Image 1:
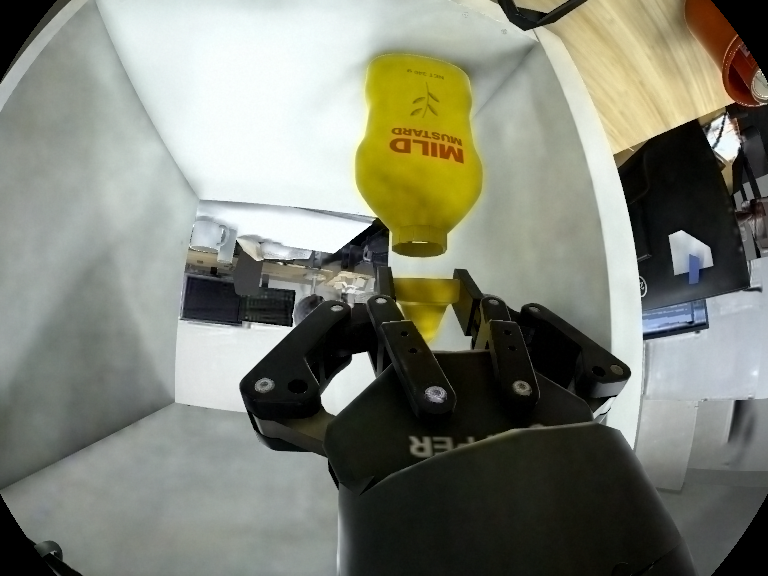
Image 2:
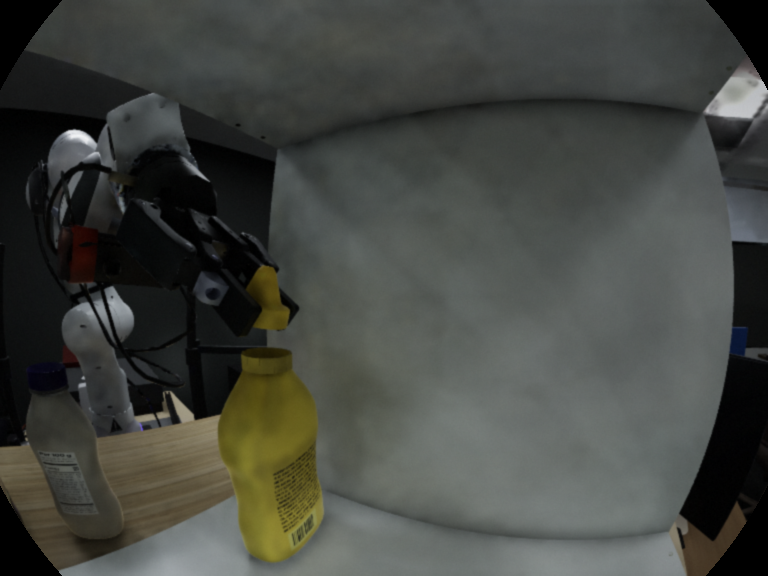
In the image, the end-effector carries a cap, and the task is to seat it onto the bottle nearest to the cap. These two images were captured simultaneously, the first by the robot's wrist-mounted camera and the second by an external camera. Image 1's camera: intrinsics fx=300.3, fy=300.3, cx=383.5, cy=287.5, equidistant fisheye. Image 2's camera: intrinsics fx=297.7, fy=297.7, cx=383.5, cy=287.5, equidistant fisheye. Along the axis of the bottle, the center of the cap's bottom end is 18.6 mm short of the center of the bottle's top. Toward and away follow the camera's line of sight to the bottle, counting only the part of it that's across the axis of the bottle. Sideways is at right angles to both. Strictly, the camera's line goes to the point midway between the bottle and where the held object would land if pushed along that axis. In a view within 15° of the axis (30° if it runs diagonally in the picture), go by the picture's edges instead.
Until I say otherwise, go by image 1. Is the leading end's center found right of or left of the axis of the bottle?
right

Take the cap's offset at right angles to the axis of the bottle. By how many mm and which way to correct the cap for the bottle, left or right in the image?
3 mm left

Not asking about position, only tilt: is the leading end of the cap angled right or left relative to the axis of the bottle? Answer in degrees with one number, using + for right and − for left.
0

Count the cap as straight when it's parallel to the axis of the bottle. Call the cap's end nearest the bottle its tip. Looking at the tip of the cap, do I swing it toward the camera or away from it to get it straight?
Away

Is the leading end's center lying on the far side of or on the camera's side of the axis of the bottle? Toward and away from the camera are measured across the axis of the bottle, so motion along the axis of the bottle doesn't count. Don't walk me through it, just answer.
camera's side
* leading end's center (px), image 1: (424, 278)
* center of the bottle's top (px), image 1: (419, 249)
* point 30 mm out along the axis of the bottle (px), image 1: (417, 301)
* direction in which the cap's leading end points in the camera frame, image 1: [0.03, -1.00, -0.01]
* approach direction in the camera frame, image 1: [0.05, -0.98, 0.18]
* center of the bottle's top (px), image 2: (266, 352)
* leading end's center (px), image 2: (257, 321)
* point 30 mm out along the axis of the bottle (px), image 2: (265, 304)
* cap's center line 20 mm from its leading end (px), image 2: (263, 290)
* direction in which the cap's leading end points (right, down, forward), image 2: [-0.21, 0.98, 0.01]
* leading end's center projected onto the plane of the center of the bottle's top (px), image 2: (258, 350)
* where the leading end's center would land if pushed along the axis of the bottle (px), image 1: (424, 246)

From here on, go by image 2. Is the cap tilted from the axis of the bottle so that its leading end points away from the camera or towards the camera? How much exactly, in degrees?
away, 5°

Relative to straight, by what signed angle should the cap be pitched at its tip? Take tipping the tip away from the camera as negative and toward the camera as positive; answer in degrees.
+5°

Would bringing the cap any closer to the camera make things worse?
No

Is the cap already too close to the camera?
No
